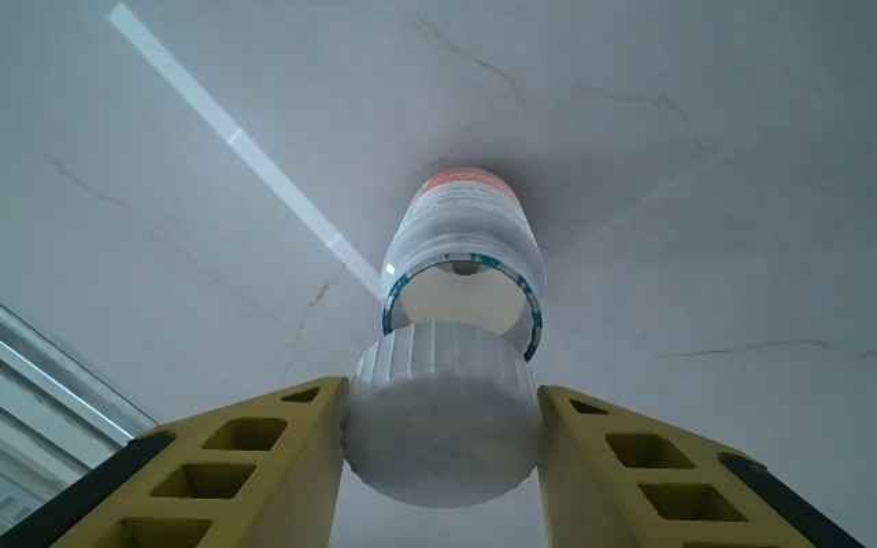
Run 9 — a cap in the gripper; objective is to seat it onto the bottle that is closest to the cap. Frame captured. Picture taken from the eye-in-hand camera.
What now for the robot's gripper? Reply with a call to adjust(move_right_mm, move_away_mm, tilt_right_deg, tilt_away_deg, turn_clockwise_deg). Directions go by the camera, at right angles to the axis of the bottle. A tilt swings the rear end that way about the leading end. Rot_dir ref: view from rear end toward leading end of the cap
adjust(3.3, -16.4, -4, -5, 0)
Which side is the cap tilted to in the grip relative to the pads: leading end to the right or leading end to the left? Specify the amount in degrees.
0.5° left
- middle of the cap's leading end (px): (442, 393)
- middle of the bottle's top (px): (461, 328)
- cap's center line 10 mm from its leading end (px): (442, 428)
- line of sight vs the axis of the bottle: 31.5°
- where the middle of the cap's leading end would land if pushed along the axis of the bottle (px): (443, 386)
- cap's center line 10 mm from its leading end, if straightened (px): (439, 425)
